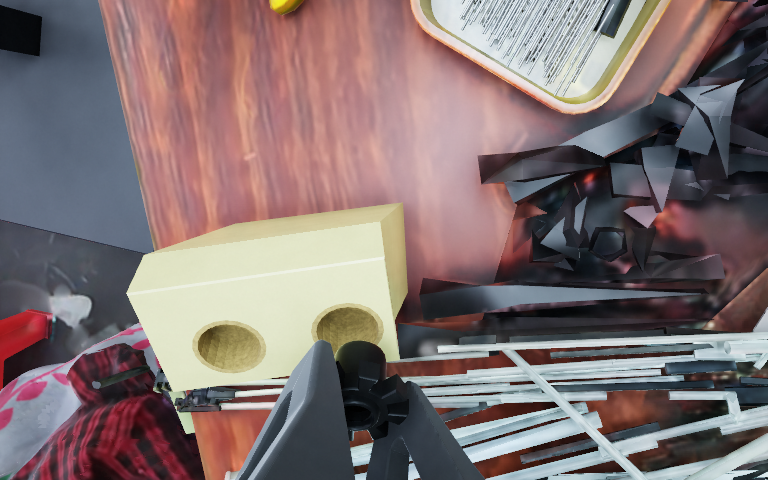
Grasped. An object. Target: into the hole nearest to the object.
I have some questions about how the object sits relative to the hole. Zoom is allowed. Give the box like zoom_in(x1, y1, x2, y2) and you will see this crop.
zoom_in(280, 270, 470, 460)
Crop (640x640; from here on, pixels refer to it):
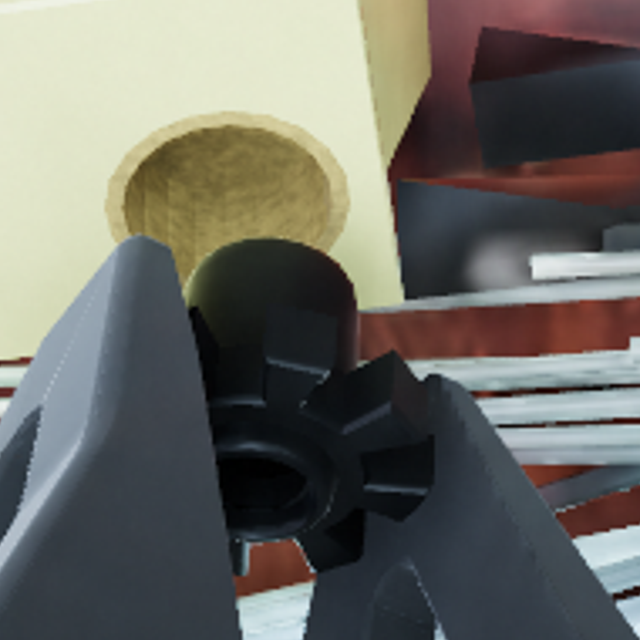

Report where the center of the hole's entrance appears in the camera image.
[228, 205]

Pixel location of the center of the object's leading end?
[272, 289]

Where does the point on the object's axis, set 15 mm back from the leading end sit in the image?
[257, 441]

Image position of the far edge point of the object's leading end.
[275, 346]

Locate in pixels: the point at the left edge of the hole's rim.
[122, 211]

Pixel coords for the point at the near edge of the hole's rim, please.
[223, 124]

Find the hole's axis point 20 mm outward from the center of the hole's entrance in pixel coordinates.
[234, 381]

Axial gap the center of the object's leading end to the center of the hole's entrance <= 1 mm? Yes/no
No

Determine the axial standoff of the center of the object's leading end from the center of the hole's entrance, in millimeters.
12.5

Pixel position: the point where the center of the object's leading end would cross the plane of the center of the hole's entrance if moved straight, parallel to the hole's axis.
[266, 184]

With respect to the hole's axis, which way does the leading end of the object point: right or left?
Right

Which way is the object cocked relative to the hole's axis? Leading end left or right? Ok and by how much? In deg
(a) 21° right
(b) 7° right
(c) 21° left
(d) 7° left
b

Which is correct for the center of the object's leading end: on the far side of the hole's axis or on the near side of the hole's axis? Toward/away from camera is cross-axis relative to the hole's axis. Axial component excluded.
Near side

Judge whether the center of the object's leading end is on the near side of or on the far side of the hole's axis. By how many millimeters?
2.2 mm to the near side
